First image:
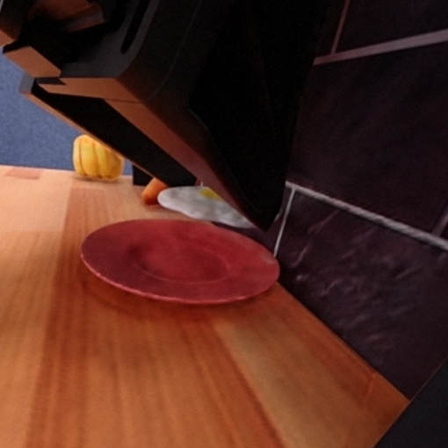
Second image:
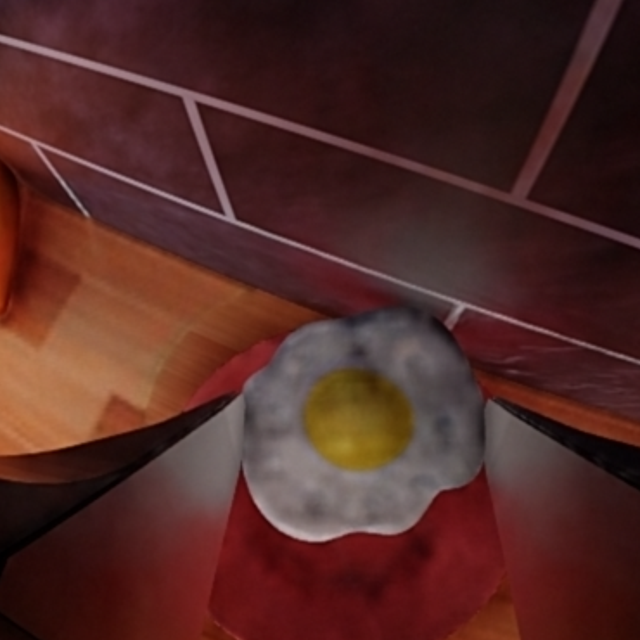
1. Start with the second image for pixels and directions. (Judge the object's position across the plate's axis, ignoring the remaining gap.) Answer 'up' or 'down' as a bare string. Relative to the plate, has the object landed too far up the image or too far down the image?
up
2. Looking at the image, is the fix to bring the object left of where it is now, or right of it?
The fix is to bring it left.
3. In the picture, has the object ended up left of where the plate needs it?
No
